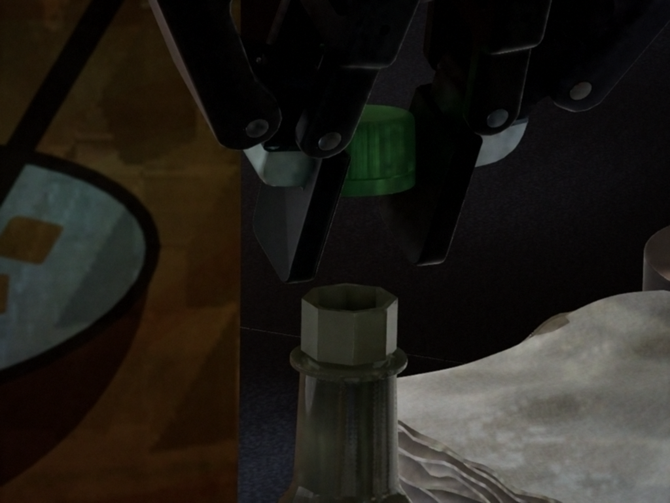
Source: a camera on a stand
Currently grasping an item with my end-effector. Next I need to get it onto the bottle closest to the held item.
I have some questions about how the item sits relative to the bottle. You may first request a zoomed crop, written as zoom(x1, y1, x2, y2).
zoom(210, 40, 510, 340)
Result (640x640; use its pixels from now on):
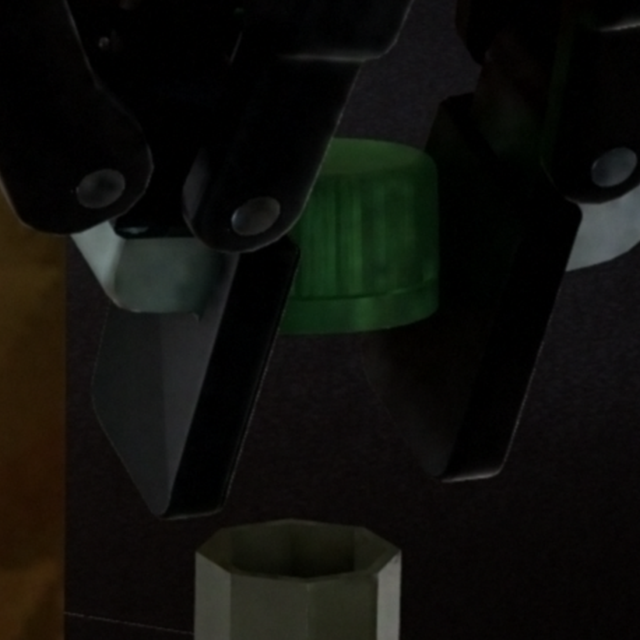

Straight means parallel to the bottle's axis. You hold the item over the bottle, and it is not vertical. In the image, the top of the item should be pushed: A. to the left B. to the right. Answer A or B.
B

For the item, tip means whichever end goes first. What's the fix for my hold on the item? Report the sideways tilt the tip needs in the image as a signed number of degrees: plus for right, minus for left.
-2°

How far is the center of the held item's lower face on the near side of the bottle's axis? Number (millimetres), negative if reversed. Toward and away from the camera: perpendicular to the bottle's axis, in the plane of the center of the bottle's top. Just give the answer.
-0.6

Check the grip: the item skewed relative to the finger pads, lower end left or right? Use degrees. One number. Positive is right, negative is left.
0

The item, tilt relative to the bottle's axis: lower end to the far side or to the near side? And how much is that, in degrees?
Near side, 4°

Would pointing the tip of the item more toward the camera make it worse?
Yes
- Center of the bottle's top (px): (298, 550)
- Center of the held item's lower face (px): (310, 308)
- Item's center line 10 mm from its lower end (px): (309, 212)
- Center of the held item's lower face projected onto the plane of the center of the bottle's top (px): (305, 548)
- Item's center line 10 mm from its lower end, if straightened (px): (312, 213)
